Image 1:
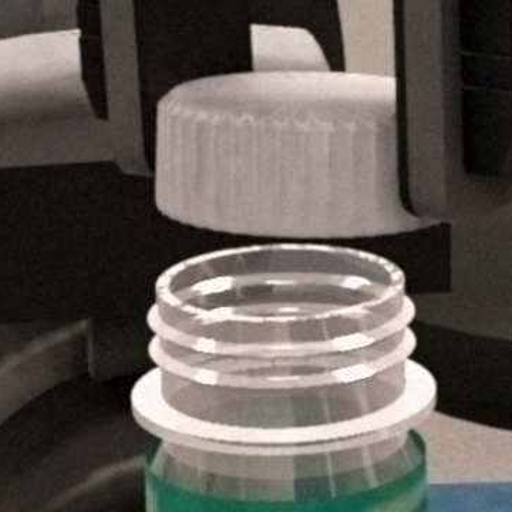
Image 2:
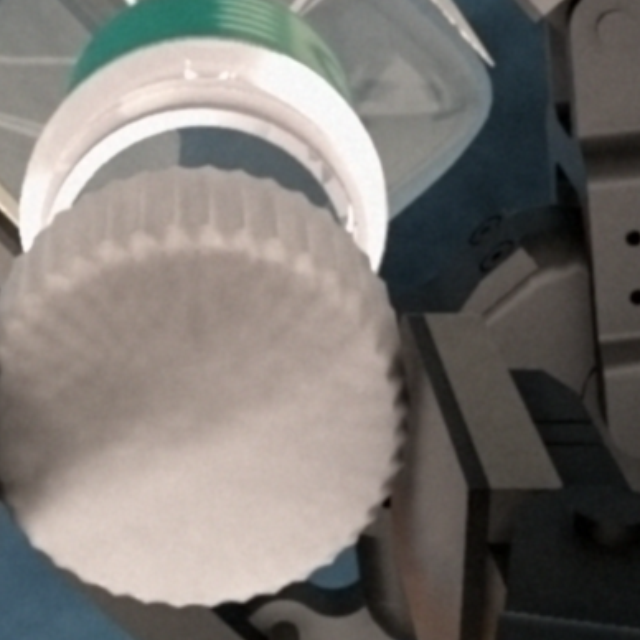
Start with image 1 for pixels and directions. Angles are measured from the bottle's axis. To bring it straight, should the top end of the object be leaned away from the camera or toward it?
Lean it 6 degrees toward the camera.
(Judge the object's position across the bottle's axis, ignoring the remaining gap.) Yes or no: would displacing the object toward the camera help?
Yes
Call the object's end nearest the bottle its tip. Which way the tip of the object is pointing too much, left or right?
It points too much to the left.
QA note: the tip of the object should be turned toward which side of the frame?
Right
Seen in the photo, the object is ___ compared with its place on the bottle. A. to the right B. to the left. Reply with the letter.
A
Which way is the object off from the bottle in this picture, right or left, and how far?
Right, 4 mm
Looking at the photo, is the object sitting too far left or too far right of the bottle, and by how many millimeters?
Too far right, 4 mm
